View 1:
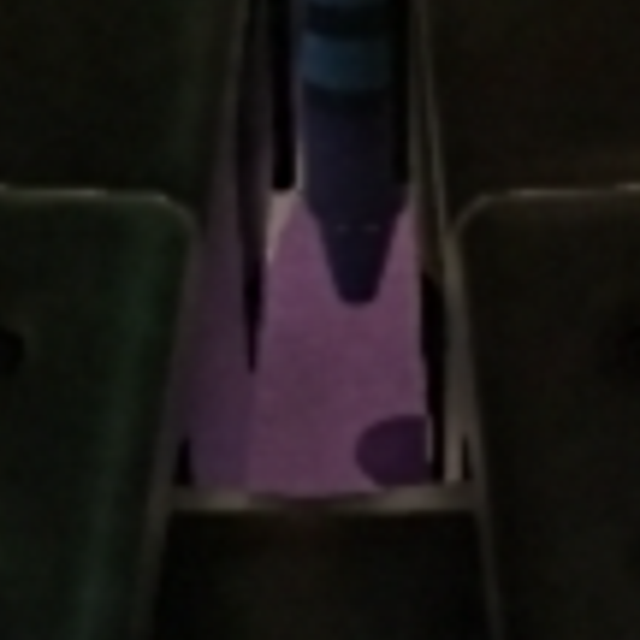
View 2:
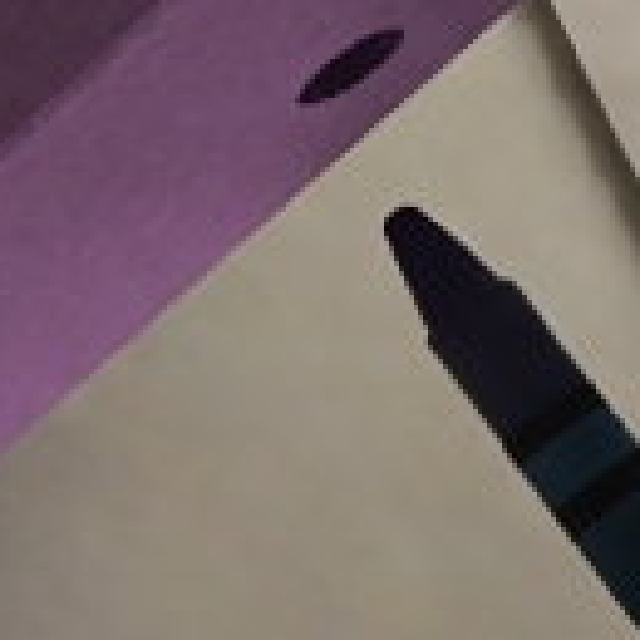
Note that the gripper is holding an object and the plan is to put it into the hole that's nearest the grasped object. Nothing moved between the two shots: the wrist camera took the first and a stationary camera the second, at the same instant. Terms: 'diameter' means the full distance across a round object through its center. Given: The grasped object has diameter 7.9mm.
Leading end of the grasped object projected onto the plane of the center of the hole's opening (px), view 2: (330, 119)
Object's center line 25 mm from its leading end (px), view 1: (353, 4)
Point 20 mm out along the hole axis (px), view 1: (443, 235)

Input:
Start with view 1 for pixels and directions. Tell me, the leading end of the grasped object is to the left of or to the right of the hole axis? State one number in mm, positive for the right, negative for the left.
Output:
-5.5

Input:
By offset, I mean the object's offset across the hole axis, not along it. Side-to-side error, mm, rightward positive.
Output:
-5.5 mm
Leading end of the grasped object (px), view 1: (357, 300)
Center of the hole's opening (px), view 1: (417, 455)
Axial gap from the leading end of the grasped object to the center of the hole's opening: 8.3 mm
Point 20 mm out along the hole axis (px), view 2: (509, 294)

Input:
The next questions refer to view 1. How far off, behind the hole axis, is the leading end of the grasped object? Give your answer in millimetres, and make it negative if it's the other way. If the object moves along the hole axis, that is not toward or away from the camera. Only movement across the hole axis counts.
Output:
7.1

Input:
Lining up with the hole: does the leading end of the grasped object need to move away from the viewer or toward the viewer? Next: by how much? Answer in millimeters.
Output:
Toward, 7.1 mm
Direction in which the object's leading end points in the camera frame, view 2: [-0.60, -0.78, 0.17]
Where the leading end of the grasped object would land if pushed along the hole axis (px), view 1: (349, 386)
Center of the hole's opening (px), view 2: (350, 67)
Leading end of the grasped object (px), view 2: (393, 210)
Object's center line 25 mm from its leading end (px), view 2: (602, 488)

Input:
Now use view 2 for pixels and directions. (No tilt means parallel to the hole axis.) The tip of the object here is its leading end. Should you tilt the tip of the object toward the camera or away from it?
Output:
away

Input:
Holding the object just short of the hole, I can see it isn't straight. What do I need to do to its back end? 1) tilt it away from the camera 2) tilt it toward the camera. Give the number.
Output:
2
